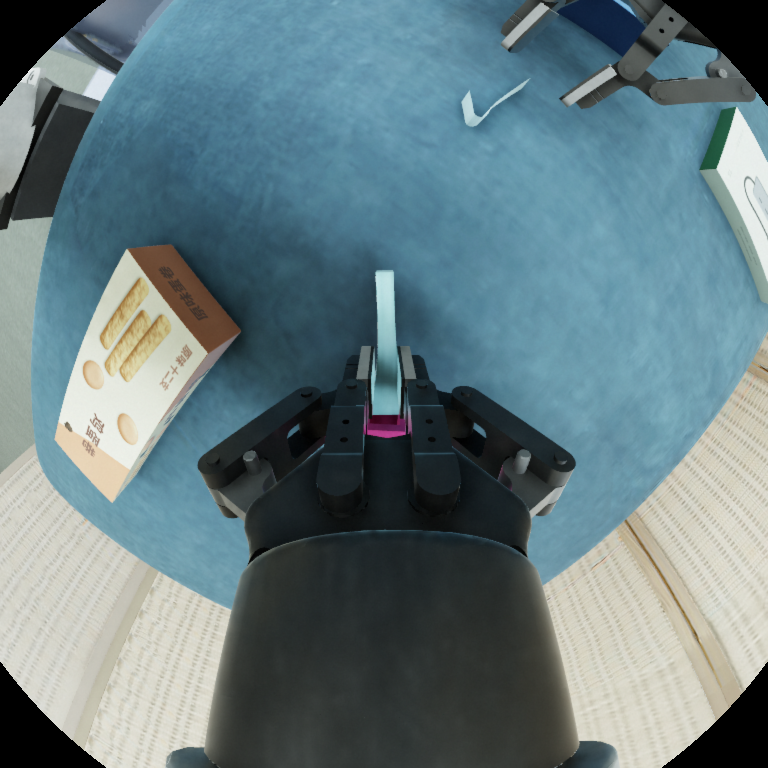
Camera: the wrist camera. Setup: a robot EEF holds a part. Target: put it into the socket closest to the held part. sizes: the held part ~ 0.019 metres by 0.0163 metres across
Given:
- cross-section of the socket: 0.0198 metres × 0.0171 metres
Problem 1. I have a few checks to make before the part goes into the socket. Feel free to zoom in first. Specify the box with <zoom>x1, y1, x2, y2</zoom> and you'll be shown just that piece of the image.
<zoom>280, 290, 470, 480</zoom>
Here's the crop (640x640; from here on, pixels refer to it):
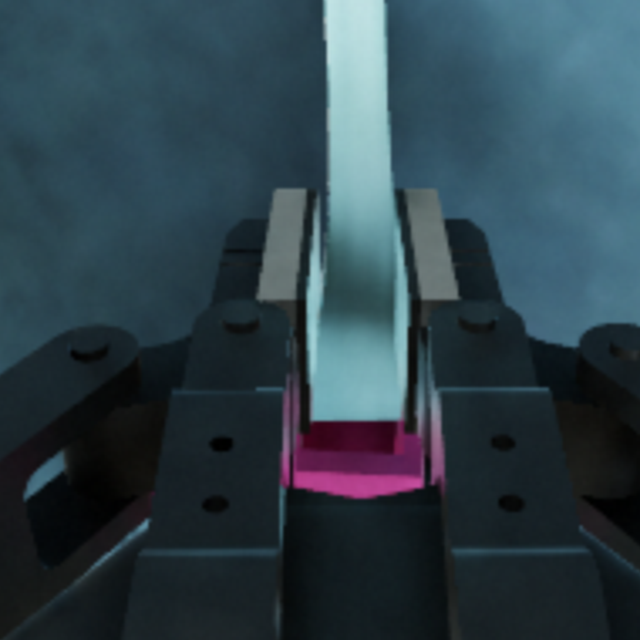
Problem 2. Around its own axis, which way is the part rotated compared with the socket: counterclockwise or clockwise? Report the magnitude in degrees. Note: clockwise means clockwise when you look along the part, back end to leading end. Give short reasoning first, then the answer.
Across its leading end, its midline runs from [303, 394] to [398, 393]
Matched to the socket, that would run from [303, 394] to [398, 393]
So it's rolled about 0°
Answer: 0 degrees
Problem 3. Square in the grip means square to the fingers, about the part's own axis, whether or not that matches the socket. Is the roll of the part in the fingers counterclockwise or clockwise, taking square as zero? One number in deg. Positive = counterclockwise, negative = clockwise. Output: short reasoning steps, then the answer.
Across its leading end, its midline runs from [303, 394] to [398, 393]
Square in the fingers, that would run from [303, 395] to [398, 393]
So it's rolled about 0°
Answer: 0
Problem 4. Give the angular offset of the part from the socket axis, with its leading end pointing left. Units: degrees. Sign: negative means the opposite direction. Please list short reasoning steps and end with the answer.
Leading end at [350, 394]
50 mm back along its center line: [344, 104]
If it were straight, that would be at [369, 105]
The difference has a component of 25.4 px left
At about 6.47 px/mm, that's 25.4 / 6.47 = 3.9 mm
Its back end leans asin(3.9 / 50) = 4° that way, so its leading end points right
Answer: -4
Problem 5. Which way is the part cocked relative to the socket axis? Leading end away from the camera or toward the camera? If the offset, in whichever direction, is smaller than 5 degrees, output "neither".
neither
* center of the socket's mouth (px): [351, 422]
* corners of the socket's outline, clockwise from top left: [303, 392], [399, 397], [403, 454], [298, 449]
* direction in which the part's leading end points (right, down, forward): [0.02, 0.92, 0.39]
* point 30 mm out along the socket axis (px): [362, 258]
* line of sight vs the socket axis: 61 degrees
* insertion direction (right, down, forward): [-0.06, 0.91, 0.40]
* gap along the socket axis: 4.4 mm
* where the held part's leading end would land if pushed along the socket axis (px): [349, 416]
